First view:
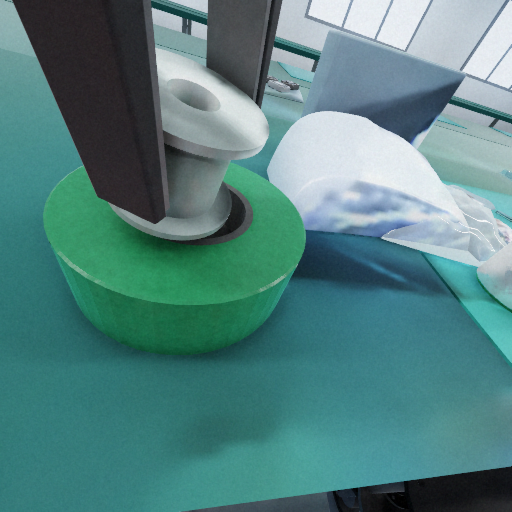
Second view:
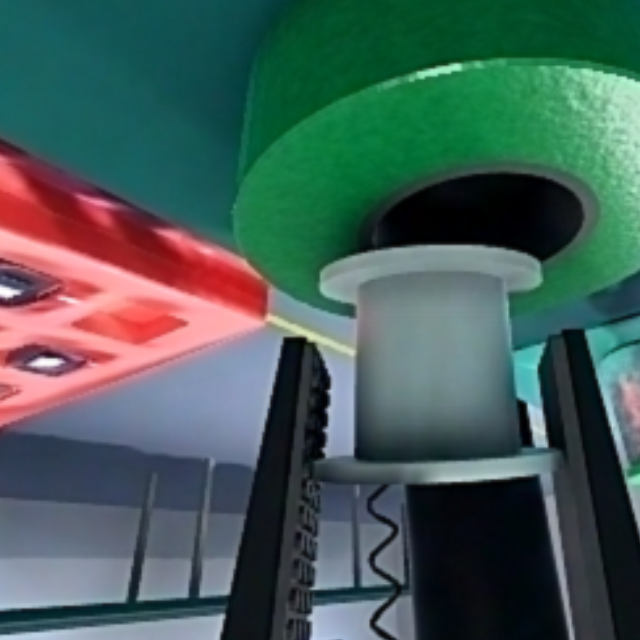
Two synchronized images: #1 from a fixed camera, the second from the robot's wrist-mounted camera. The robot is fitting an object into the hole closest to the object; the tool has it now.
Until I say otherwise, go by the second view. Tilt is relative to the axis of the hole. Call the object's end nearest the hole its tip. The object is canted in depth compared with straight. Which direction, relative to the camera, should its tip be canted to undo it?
Away from the camera
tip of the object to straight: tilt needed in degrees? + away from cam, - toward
+13°
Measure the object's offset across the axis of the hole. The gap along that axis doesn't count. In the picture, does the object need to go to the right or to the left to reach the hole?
It needs to go to the right.
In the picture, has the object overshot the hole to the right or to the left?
It has overshot to the left.
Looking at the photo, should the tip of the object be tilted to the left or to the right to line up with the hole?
To the left.
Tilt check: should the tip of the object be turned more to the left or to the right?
left
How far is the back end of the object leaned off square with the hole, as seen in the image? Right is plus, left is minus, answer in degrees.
-4°
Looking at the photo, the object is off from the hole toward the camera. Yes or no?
Yes
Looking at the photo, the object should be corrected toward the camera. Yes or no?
No
